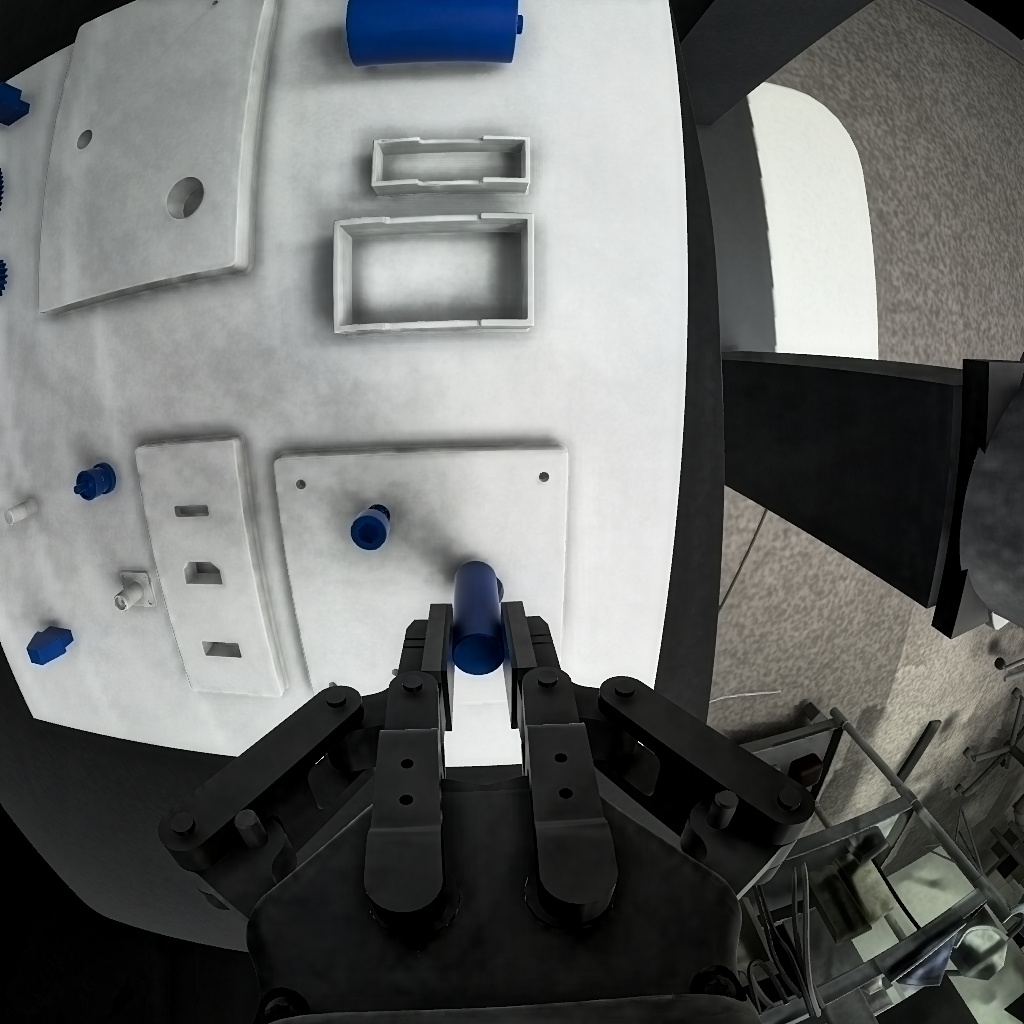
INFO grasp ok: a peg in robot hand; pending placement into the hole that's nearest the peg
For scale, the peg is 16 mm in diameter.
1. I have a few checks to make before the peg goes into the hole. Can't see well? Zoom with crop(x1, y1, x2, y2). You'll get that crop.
crop(400, 500, 560, 660)
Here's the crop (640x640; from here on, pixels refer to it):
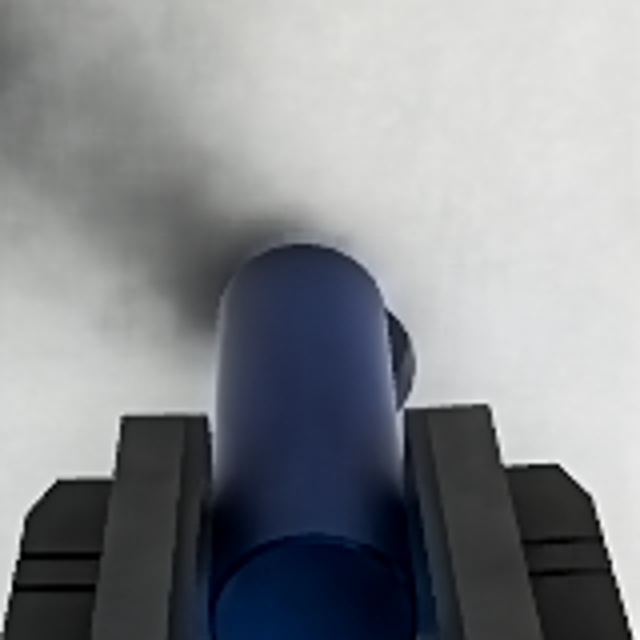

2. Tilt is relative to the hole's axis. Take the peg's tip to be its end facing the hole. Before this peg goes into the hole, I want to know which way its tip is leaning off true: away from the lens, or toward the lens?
Toward the lens

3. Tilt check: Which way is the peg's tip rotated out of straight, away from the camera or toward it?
The tip is rotated 4° toward the camera.

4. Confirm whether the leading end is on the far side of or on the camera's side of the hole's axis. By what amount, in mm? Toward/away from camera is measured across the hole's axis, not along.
6.1 mm to the camera's side

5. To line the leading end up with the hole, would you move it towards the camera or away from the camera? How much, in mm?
6.1 mm away
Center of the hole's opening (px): [325, 368]
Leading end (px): [302, 316]
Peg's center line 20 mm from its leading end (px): [305, 424]
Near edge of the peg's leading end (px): [298, 241]
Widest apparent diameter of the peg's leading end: 167 px
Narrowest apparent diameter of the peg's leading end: 146 px
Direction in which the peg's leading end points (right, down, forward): [-0.08, -0.36, 0.93]
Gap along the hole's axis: 0.7 mm
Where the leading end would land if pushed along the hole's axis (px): [302, 313]
